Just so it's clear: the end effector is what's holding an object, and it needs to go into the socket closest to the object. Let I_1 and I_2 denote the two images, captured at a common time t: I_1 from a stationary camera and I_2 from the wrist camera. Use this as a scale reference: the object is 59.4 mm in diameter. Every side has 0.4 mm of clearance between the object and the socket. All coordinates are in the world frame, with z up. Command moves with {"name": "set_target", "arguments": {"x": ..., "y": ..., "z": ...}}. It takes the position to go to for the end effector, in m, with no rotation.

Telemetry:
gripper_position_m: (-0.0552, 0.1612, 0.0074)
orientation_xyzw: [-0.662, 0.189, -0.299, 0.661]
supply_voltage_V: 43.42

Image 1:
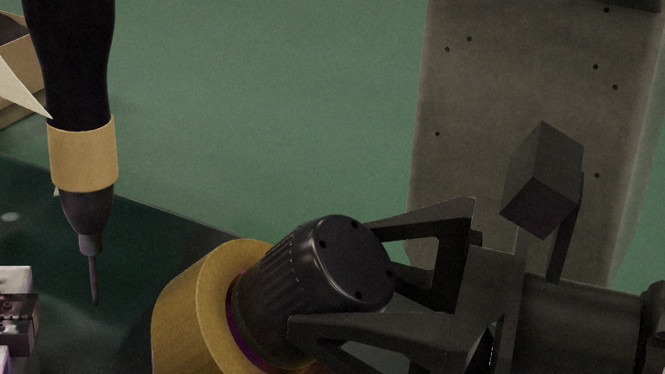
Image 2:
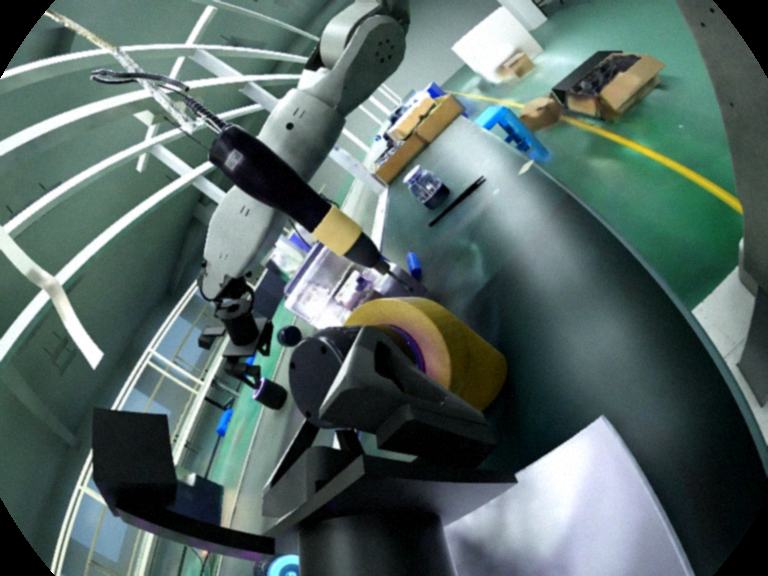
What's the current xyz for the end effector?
(-0.0552, 0.1612, 0.0074)
